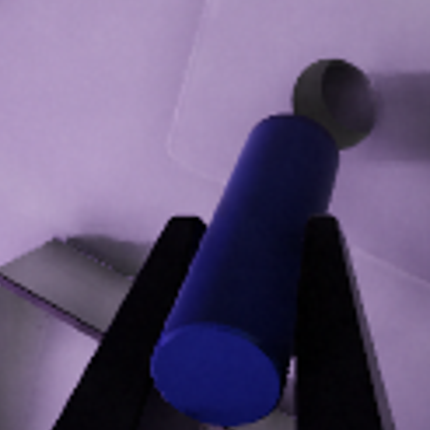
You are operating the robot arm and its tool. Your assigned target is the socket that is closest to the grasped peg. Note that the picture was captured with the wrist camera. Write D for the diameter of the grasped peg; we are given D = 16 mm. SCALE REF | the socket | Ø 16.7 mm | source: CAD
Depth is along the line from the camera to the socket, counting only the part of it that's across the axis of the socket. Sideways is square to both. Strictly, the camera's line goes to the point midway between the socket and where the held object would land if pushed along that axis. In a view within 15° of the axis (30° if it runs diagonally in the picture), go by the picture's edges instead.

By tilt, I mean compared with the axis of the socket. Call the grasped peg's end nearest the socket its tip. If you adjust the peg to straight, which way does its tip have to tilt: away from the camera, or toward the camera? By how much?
Toward the camera, 3 degrees
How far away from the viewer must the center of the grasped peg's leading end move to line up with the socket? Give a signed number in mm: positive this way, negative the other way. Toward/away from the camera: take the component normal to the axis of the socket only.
-3
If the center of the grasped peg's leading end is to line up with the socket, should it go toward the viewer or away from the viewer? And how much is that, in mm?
toward, 3 mm
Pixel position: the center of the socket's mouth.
[334, 104]
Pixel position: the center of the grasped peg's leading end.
[292, 153]
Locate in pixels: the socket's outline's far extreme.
[298, 125]
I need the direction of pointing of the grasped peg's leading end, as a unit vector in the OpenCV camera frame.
[0.12, -0.41, 0.91]
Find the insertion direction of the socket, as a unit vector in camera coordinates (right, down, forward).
[0.36, -0.13, 0.93]
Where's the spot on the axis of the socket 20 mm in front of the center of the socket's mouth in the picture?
[286, 129]
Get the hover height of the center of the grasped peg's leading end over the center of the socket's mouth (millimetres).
16 mm
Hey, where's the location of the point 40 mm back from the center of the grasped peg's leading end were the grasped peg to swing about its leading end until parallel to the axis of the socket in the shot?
[156, 235]
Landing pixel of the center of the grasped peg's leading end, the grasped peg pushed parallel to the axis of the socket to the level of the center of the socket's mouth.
[329, 131]
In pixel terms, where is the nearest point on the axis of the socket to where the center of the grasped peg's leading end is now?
[296, 124]
